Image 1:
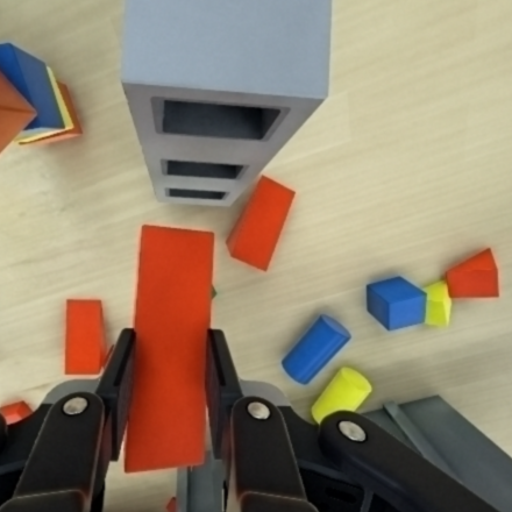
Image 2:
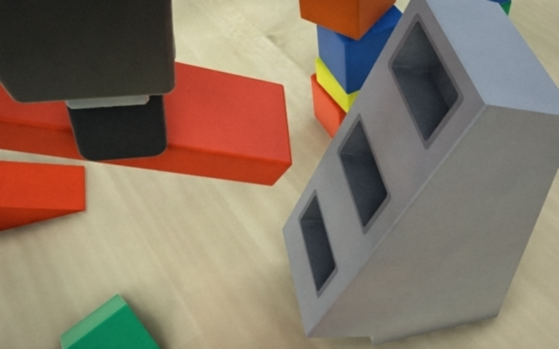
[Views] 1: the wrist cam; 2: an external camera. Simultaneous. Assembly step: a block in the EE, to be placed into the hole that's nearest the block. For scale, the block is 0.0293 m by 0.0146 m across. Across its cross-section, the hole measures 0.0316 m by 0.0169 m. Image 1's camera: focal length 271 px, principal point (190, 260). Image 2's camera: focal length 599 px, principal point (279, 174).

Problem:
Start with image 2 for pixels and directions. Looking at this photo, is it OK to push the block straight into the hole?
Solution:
No. Tilt the block's back end 3° toward the bottom of the picture and 3° to the far side, pivoting on its leading end. Roll it 12° counterclockwise, as seen from its back end. Shift the block 9.1 mm toward the bottom of the picture and 5.4 mm to the near side. Then guide it straight in.

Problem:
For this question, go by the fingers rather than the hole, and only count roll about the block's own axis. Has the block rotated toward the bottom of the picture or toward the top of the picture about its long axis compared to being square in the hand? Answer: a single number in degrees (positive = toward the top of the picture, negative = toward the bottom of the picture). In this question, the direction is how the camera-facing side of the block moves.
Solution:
-12

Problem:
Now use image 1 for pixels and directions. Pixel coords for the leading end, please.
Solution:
(176, 231)

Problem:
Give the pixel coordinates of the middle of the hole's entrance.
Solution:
(203, 170)

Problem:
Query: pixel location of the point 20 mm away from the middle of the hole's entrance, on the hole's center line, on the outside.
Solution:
(200, 216)

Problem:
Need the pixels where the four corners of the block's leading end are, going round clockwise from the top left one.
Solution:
(142, 223), (215, 231), (204, 237), (139, 230)

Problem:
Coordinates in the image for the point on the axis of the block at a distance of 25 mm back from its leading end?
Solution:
(172, 291)

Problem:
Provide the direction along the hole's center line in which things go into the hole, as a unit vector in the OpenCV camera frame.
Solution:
[0.05, -1.00, 0.02]

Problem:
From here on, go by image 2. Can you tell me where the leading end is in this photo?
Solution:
(278, 135)

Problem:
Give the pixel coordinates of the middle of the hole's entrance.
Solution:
(361, 172)

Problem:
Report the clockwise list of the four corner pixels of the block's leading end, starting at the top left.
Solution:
(284, 83), (293, 165), (273, 187), (265, 109)

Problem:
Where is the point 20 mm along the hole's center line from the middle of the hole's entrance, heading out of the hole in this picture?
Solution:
(304, 167)

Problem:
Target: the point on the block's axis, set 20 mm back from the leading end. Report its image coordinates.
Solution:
(217, 124)

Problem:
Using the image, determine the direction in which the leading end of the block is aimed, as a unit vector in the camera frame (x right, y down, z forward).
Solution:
[0.90, 0.13, 0.41]

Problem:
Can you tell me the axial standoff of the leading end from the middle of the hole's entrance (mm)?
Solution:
27.2

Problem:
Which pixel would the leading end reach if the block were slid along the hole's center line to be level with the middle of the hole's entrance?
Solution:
(356, 143)

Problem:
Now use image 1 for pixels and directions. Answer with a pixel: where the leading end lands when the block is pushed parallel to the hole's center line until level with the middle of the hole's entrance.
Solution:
(179, 166)
